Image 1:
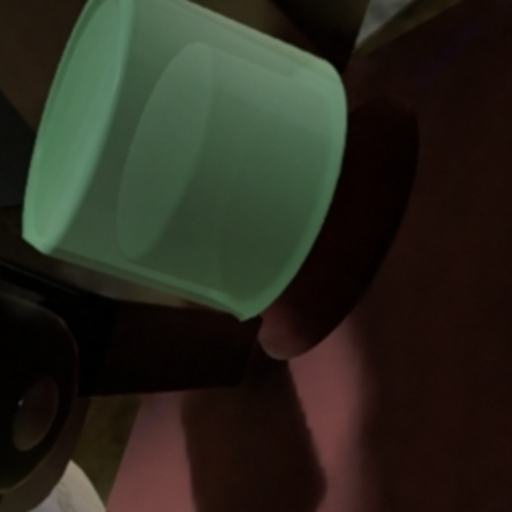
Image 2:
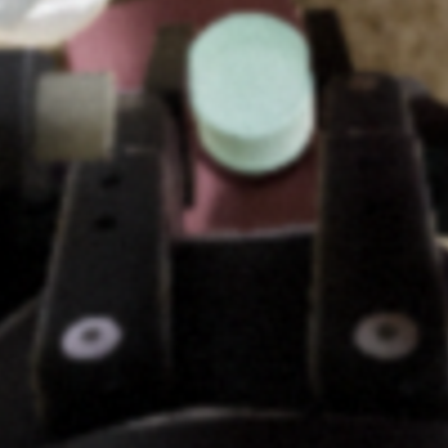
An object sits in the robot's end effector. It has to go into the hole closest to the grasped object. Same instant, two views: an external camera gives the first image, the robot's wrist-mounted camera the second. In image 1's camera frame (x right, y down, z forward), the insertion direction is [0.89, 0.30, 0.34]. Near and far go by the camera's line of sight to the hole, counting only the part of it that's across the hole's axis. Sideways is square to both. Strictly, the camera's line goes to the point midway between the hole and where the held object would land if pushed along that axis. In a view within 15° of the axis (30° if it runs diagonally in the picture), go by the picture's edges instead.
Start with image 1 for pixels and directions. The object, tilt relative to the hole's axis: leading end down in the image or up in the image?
up
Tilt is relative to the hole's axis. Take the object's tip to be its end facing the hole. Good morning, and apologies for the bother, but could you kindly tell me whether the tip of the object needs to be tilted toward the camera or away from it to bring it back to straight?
Toward
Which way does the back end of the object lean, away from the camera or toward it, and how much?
Toward the camera, 3 degrees.
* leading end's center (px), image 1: [273, 195]
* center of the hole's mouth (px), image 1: [327, 229]
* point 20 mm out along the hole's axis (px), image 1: [142, 142]
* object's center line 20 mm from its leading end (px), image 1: [72, 122]
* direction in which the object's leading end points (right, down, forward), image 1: [0.91, 0.20, 0.37]
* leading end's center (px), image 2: [254, 113]
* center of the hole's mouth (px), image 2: [250, 125]
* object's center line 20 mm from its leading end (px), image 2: [248, 72]
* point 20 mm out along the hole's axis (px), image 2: [252, 82]
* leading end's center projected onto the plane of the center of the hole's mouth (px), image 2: [253, 127]
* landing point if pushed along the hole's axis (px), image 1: [331, 223]
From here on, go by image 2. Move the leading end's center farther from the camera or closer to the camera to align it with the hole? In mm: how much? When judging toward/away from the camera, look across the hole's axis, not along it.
farther, 0.2 mm
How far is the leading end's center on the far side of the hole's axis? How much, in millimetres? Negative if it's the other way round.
-0.2
